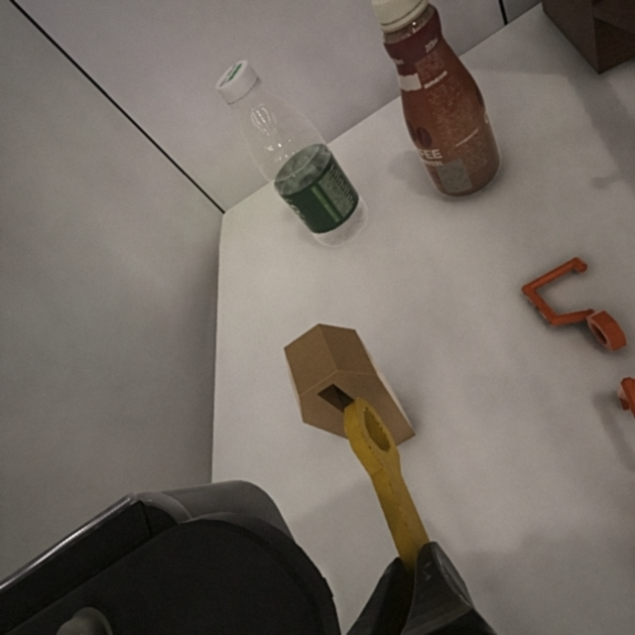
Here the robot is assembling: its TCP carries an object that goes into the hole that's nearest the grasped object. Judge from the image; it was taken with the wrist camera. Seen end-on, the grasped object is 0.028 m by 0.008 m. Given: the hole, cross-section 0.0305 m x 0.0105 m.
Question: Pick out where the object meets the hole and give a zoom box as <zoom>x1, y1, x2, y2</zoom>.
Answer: <zoom>240, 310, 490, 560</zoom>
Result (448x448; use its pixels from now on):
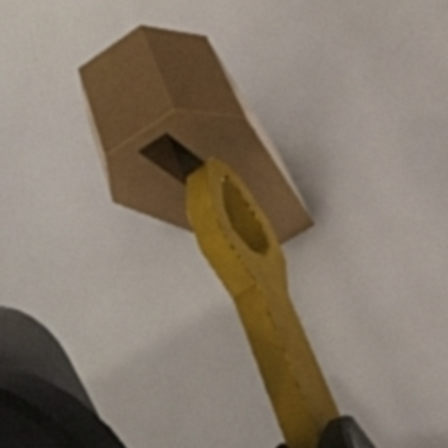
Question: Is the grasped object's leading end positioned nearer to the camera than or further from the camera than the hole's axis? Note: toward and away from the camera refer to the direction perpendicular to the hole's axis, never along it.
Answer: Nearer
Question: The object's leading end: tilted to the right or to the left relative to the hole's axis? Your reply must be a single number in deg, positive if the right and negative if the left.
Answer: 1
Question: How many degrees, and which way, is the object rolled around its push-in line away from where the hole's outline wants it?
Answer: 10° counterclockwise.
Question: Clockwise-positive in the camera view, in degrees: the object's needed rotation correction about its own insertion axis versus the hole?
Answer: 10°
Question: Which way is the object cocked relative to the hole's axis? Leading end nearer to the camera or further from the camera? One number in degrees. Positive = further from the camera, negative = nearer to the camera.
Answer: 3
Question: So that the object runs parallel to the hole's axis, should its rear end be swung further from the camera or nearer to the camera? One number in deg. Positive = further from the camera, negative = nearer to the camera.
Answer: 3
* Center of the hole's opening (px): [178, 161]
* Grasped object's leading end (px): [209, 167]
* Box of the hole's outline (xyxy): [137, 132, 216, 188]
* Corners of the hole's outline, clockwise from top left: [137, 151], [166, 132], [216, 171], [189, 188]
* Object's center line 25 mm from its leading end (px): [239, 241]
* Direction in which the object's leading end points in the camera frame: [-0.24, -0.64, 0.73]
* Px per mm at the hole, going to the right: 3.3
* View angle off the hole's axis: 56°
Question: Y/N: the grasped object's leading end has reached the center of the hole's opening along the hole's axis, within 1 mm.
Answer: No
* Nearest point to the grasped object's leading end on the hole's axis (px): [189, 190]
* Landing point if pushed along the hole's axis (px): [197, 139]
